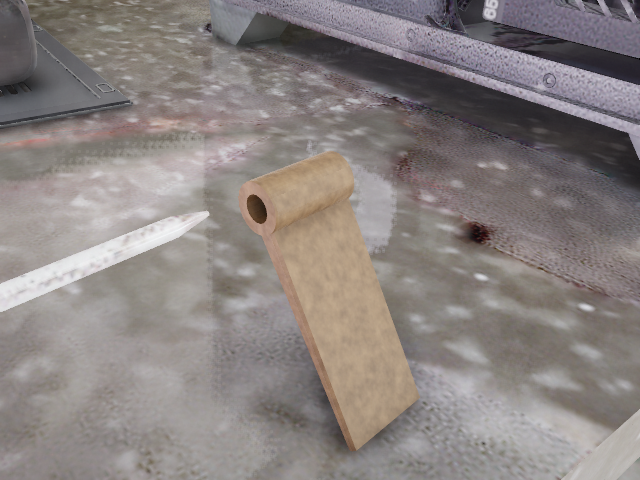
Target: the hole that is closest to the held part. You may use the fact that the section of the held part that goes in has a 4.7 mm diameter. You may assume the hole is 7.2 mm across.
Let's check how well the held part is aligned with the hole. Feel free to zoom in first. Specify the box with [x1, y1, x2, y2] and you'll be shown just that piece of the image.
[80, 70, 330, 320]
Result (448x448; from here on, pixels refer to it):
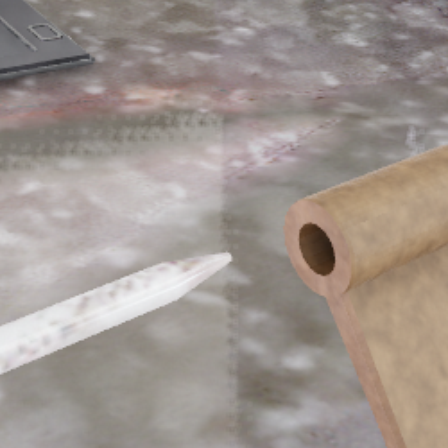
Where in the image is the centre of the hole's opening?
[316, 249]
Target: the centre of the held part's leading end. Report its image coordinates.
[228, 256]
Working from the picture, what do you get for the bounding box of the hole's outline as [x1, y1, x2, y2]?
[298, 223, 335, 275]
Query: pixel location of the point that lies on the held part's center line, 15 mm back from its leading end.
[123, 299]
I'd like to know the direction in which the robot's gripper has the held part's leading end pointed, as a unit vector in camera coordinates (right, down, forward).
[0.71, -0.35, 0.61]
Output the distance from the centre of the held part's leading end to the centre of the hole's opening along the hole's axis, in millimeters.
12
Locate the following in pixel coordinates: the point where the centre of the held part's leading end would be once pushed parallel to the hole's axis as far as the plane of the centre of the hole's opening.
[304, 226]
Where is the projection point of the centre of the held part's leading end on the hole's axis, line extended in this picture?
[241, 281]
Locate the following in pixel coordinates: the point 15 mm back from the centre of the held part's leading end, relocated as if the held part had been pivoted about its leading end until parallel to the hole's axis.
[124, 299]
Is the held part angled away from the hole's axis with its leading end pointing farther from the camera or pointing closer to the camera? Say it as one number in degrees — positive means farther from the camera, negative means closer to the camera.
-1
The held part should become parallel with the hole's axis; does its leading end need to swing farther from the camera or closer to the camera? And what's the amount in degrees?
1° farther
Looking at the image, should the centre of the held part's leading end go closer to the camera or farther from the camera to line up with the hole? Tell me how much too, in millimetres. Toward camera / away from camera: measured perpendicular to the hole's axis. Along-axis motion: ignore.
0 mm
